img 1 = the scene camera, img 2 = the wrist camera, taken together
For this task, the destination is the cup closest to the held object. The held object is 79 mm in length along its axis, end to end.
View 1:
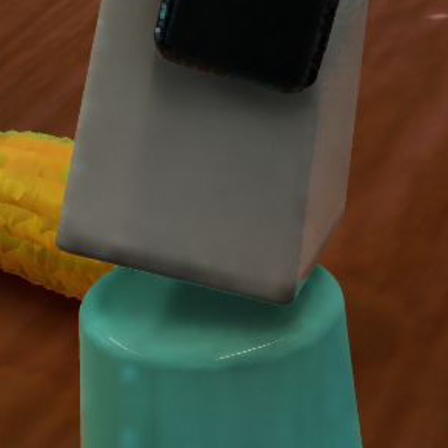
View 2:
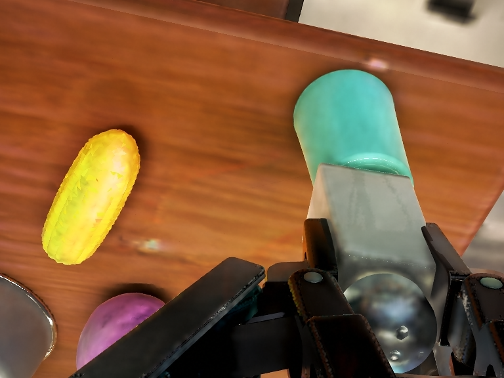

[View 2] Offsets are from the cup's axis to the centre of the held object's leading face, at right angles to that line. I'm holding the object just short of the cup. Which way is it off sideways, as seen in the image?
Left.

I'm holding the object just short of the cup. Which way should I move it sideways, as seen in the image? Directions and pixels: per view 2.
Right.

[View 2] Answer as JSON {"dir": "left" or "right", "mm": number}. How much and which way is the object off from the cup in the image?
{"dir": "left", "mm": 5.6}

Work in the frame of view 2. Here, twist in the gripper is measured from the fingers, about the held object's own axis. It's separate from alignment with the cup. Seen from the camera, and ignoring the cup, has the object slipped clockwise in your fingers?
Yes

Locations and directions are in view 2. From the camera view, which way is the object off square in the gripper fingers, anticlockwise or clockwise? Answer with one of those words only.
clockwise

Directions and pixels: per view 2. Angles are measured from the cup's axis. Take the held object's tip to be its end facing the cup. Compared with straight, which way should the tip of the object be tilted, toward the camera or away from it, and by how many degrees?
Toward the camera, 11.6°

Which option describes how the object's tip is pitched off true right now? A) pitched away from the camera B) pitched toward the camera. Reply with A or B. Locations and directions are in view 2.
A
